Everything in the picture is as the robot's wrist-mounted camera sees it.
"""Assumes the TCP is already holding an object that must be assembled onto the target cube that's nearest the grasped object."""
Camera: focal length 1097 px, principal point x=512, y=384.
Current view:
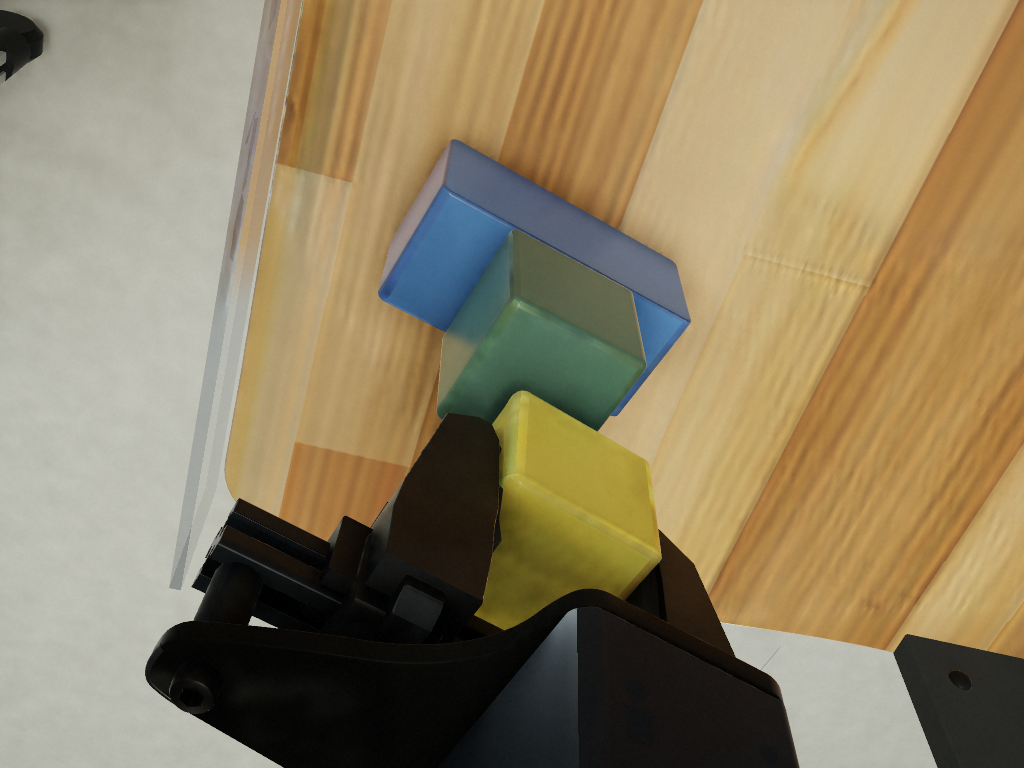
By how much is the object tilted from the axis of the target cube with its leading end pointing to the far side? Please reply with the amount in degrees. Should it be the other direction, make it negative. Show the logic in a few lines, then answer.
If it were straight, the object would be seen about 38° from end-on
It's seen about 33° from end-on
Its tail end leans 38 - 33 = 5° to the near side, so its leading end points to the far side
Final answer: +5
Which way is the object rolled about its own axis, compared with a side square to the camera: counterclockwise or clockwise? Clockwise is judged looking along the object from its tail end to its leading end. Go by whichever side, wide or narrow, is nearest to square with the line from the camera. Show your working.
Across its leading end, its midline runs from x=474, y=443 to x=607, y=518
Square to the camera, that would run from x=462, y=478 to x=622, y=484
So it's rolled about 32° clockwise
Final answer: Clockwise
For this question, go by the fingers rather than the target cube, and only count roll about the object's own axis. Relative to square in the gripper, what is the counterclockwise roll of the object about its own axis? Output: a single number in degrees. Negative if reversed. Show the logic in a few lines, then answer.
Across its leading end, its midline runs from x=474, y=443 to x=607, y=518
Square in the fingers, that would run from x=473, y=444 to x=608, y=517
So it's rolled about 1° clockwise
Final answer: -1
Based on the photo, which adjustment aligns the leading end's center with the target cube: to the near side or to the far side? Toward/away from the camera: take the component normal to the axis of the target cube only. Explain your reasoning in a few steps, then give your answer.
Leading end at x=542, y=481, target cube at x=540, y=393
Gap along the axis ≈ 9.1 mm
Pushed straight on, it lands at x=541, y=452
Its miss has a component of 58.6 px to the far side
Scale that way ≈ 4.3 px/mm
Offset = 58.6 / 4.3 = 13.6 mm
Final answer: Near side
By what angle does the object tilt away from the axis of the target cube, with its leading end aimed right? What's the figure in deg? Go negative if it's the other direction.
+2
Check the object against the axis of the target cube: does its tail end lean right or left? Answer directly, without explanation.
Left
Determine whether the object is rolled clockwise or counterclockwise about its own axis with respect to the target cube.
Clockwise
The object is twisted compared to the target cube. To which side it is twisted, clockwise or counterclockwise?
Clockwise
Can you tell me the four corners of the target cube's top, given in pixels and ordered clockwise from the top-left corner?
x=514, y=297, x=650, y=367, x=563, y=480, x=433, y=419
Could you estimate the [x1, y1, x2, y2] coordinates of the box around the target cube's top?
[433, 297, 650, 480]
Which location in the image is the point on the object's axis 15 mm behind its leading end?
x=540, y=529
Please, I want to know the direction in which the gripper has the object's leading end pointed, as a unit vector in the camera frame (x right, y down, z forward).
[0.04, -0.48, 0.88]
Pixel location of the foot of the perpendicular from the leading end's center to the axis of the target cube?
x=541, y=421
